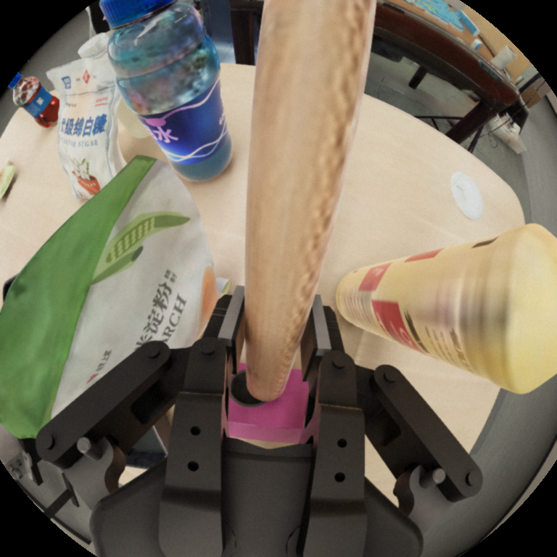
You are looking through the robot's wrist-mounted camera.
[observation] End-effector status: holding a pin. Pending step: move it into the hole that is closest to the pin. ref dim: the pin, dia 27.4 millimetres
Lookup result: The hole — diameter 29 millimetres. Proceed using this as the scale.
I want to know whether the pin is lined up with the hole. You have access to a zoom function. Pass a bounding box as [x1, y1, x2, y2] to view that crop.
[170, 250, 350, 430]
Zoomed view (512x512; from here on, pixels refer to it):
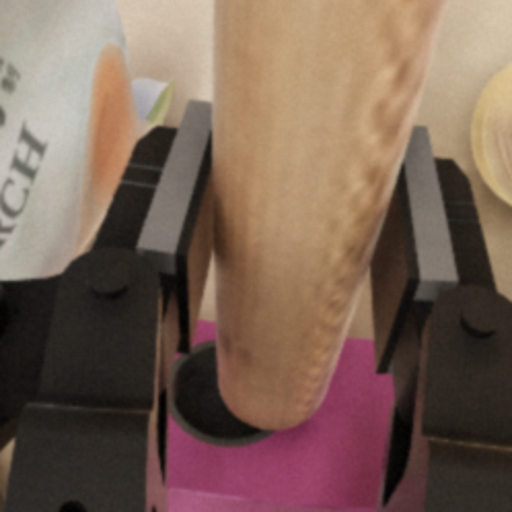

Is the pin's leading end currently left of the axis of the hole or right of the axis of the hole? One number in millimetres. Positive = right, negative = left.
11

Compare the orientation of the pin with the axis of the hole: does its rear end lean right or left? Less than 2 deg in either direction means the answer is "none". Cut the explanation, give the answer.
none

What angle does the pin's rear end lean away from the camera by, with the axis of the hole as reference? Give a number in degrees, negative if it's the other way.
-10

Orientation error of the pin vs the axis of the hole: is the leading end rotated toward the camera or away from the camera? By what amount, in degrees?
Away, 10 deg

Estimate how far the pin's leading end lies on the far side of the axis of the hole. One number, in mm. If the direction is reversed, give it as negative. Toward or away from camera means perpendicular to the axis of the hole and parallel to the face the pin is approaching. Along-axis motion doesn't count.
1

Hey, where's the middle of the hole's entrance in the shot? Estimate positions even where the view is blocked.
(228, 390)

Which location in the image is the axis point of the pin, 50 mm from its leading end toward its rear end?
(287, 283)

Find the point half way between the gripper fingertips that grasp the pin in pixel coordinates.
(300, 179)

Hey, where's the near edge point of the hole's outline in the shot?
(222, 438)

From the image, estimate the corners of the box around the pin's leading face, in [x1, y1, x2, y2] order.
[218, 334, 326, 431]

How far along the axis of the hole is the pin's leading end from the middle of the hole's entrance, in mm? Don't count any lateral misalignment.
5 mm

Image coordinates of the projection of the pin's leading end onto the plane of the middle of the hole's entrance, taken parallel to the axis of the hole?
(271, 391)
